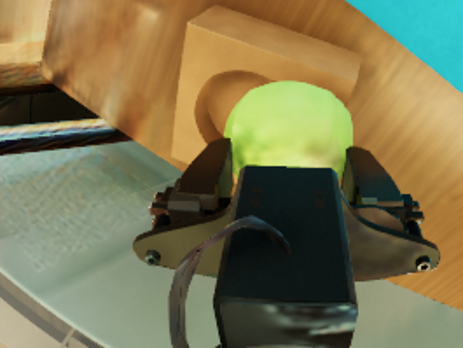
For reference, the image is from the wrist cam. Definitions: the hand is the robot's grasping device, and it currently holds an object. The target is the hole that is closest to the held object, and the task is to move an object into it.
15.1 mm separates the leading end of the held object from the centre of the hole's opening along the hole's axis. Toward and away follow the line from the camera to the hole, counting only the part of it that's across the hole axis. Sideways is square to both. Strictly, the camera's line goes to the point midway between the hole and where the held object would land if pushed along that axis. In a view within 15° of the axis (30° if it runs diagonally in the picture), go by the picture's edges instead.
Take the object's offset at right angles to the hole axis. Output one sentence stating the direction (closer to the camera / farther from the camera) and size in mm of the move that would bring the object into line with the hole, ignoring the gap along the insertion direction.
Move it 17 mm farther from the camera.
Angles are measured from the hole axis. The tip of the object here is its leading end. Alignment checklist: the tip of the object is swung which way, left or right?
left
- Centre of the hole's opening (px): (248, 126)
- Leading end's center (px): (289, 139)
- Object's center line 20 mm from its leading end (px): (289, 164)
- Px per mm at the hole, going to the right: 1.8
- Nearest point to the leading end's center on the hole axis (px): (238, 141)
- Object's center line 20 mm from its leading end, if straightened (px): (279, 163)
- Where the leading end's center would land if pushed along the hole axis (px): (297, 123)
